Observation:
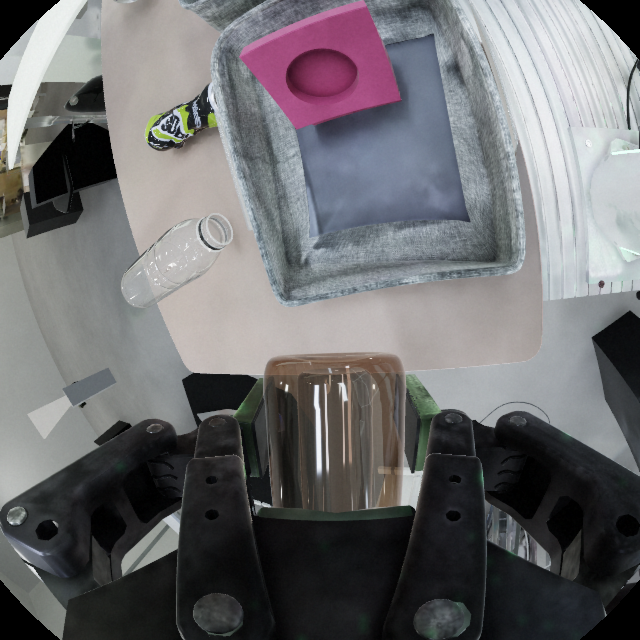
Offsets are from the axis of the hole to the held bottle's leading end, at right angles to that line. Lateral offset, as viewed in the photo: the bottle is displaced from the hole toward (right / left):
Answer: Right

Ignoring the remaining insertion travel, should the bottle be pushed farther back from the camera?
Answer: Yes.

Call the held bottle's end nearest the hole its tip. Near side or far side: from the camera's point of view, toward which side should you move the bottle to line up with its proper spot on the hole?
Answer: Far side

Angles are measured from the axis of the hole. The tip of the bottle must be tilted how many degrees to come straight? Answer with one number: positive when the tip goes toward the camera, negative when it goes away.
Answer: -7°
